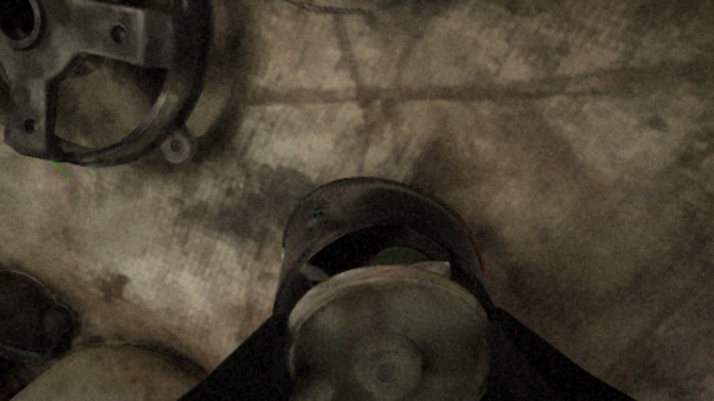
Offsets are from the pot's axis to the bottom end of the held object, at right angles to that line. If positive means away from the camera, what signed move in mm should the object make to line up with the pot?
+24.5 mm

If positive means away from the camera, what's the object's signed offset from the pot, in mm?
-24.5 mm

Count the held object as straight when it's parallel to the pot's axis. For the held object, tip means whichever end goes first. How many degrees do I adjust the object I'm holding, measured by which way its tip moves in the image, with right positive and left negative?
15°

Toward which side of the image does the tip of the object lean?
Left

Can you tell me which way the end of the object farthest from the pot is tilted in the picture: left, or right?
Right
